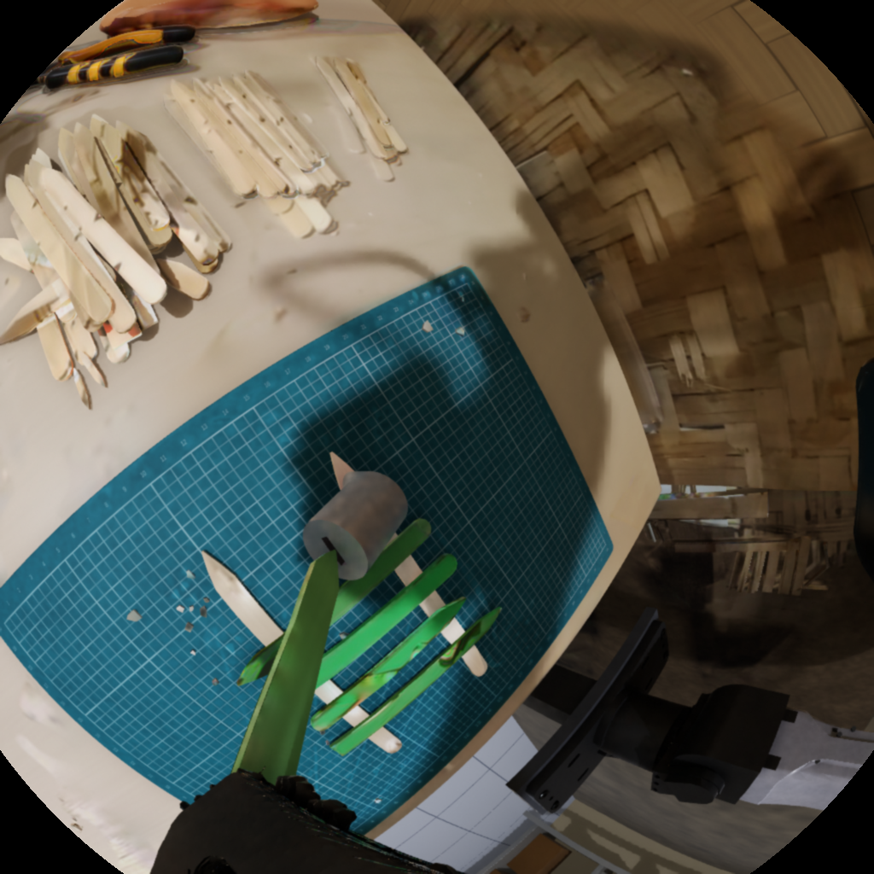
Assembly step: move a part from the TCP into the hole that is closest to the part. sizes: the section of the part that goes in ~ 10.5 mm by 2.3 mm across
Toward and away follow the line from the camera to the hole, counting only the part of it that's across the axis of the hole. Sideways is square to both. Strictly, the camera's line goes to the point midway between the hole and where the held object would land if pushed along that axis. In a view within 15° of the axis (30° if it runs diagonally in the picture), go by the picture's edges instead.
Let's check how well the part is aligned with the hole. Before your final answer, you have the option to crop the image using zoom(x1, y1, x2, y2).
zoom(220, 510, 370, 660)
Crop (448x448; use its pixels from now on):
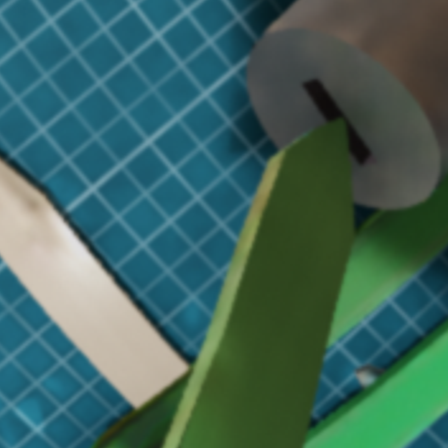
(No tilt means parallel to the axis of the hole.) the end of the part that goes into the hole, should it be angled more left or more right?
right
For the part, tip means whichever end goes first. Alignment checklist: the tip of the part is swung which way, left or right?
left
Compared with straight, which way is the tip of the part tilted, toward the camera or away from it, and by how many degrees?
Away from the camera, 25°
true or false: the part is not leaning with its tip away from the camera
false
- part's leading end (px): (336,124)
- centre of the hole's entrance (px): (339,123)
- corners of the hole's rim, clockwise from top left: (299,83), (317,77), (378,162), (360,166)
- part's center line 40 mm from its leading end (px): (247,377)
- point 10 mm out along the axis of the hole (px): (287,184)
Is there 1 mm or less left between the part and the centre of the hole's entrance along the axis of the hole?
yes
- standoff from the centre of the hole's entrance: 1 mm
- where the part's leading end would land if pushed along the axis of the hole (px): (340,119)
